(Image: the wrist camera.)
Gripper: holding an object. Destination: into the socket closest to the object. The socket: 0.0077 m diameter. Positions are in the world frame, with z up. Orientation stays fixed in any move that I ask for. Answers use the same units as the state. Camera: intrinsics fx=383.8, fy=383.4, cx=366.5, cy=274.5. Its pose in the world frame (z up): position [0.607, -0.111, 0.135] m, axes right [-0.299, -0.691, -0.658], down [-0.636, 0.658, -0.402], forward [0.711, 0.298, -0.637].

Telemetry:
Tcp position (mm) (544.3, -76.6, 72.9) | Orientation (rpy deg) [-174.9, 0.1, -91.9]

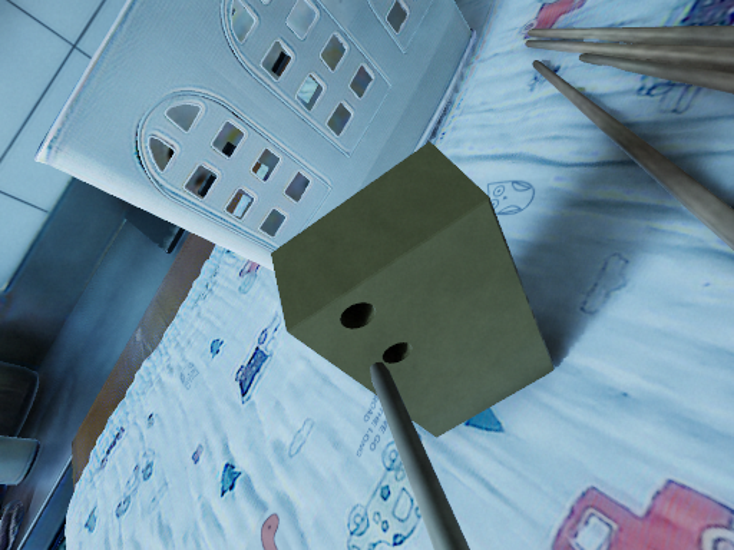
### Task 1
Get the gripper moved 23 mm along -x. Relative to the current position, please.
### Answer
(-23.0, 0.0, 0.0)

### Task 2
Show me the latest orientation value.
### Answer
[-174.9, 0.1, -91.9]

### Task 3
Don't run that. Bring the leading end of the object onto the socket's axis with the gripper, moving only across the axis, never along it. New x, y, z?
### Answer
(544.3, -77.2, 73.5)
